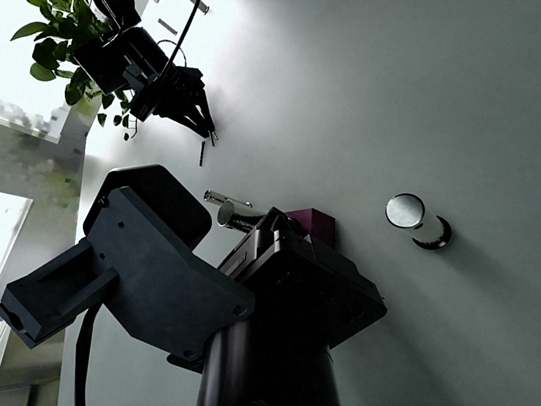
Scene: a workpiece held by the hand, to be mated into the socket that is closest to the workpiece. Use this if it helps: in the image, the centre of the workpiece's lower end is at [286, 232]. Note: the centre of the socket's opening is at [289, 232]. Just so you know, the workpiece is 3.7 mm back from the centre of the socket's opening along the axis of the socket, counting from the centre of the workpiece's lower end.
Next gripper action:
Swing the workpiece's back end 4.6° towards the camera, pivoting on its leading end. Move the workpiece 0.0006 m up in the image. Then slide it straight in.
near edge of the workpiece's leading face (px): [296, 235]
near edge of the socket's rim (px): [300, 236]
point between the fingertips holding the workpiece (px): [267, 221]
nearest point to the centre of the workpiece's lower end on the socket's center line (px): [286, 231]
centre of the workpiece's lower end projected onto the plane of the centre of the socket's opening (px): [289, 233]
